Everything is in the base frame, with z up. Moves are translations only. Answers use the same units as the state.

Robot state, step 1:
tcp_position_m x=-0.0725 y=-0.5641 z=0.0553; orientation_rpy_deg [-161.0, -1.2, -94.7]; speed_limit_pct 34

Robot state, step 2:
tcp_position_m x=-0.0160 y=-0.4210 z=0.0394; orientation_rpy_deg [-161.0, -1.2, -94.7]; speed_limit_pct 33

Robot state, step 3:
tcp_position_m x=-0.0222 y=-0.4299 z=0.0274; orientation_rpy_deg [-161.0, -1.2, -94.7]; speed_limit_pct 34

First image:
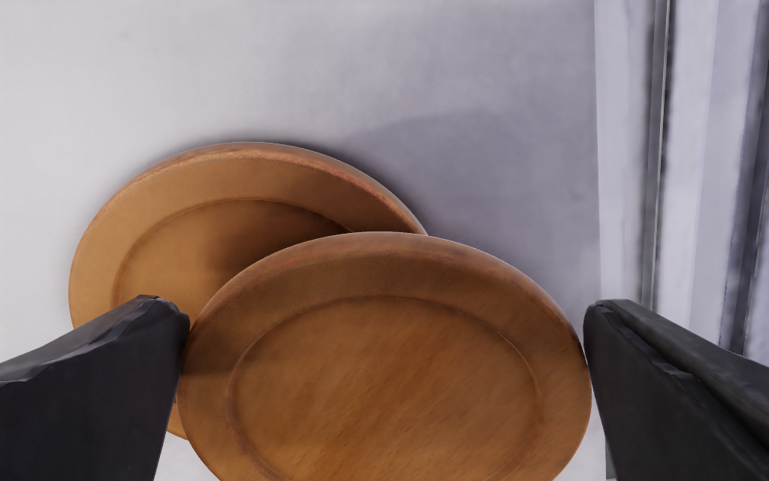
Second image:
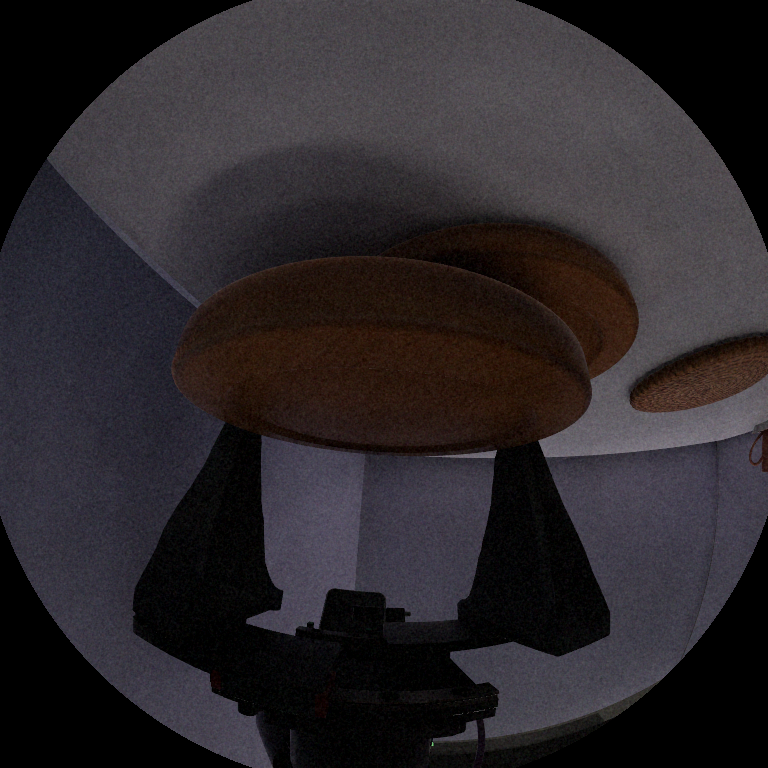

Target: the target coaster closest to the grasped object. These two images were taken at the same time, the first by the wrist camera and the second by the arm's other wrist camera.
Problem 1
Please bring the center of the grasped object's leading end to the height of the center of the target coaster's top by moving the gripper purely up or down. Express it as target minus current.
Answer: x=0.0000 y=0.0000 z=-0.0158
